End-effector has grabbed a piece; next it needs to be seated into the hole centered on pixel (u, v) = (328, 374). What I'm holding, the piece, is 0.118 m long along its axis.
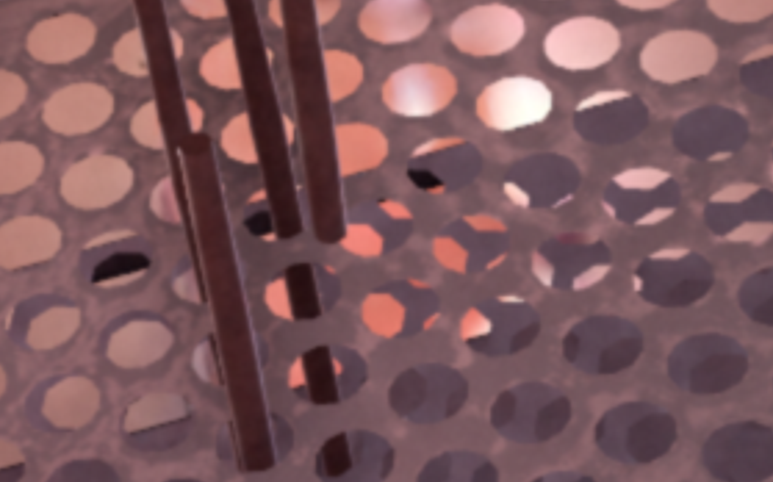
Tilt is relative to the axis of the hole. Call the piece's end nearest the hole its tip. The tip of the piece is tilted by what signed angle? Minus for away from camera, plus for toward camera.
+4°
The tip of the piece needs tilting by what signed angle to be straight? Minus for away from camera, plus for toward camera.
-4°
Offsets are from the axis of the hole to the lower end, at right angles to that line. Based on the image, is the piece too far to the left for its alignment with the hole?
No
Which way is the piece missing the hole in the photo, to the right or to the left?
It's missing it to the right.
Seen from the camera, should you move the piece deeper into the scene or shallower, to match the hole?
Deeper
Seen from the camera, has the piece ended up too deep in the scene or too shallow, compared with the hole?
Too shallow
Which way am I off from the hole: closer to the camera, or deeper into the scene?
Closer to the camera.
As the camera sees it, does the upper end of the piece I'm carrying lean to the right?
Yes
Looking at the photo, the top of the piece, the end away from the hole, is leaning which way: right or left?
right
